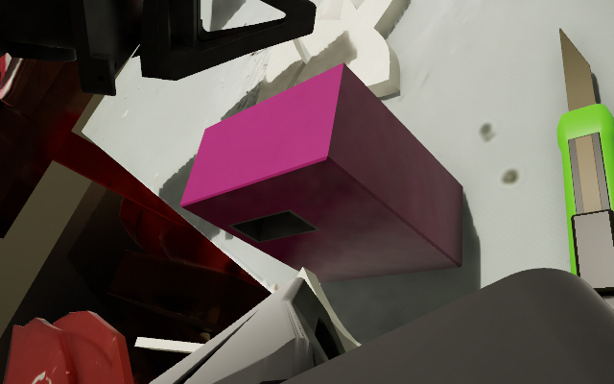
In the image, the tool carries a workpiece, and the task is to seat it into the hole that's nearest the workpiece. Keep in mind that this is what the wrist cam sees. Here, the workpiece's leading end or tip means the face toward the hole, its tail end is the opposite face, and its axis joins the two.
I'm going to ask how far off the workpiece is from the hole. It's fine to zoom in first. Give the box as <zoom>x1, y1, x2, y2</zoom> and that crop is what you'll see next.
<zoom>170, 104, 450, 384</zoom>
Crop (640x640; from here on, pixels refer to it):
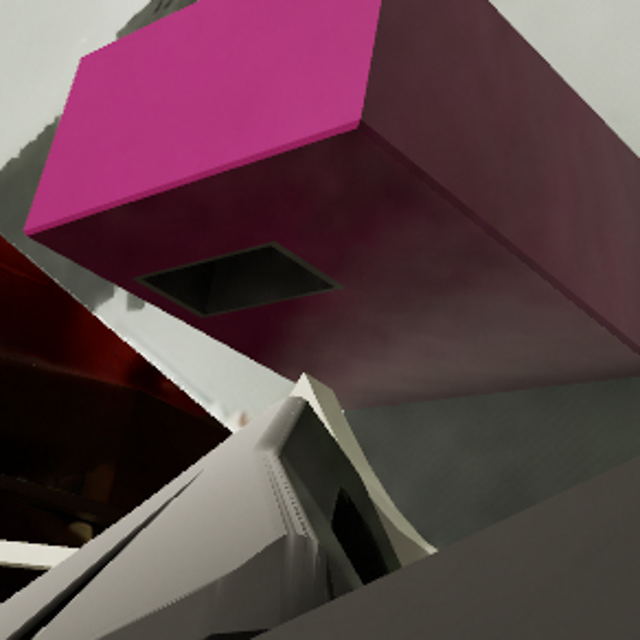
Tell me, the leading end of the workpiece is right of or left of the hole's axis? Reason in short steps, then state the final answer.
Leading end at (319, 381), hole at (235, 282)
Gap along the axis ≈ 13.7 mm
Pushed straight in, it lands at (335, 285)
Its miss has a component of 99.1 px right
Scale that way ≈ 7.27 px/mm
Offset = 99.1 / 7.27 = 13.6 mm
So: Right
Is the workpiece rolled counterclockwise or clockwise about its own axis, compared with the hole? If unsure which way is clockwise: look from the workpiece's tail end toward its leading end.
Clockwise
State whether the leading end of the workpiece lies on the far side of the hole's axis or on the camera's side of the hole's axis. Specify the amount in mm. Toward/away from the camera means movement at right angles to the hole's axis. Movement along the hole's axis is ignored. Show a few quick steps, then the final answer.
Leading end at (319, 381), hole at (235, 282)
Gap along the axis ≈ 13.7 mm
Pushed straight in, it lands at (335, 285)
Its miss has a component of 16.8 px towards the camera
Scale that way ≈ 2.98 px/mm
Offset = 16.8 / 2.98 = 5.6 mm
So: Camera's side, 5.6 mm
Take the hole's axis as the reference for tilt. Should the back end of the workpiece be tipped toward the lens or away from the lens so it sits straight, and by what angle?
Toward the lens, 6°
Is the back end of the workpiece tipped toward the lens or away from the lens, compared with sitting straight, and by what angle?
Away from the lens, 6°
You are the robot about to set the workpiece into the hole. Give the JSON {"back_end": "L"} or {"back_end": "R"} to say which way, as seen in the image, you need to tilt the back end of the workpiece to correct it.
{"back_end": "L"}
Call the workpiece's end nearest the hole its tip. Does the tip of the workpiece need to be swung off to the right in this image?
Yes.
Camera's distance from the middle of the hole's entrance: 15.5 cm
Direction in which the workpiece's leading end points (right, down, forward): [0.12, -0.92, 0.38]
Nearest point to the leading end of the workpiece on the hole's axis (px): (214, 375)
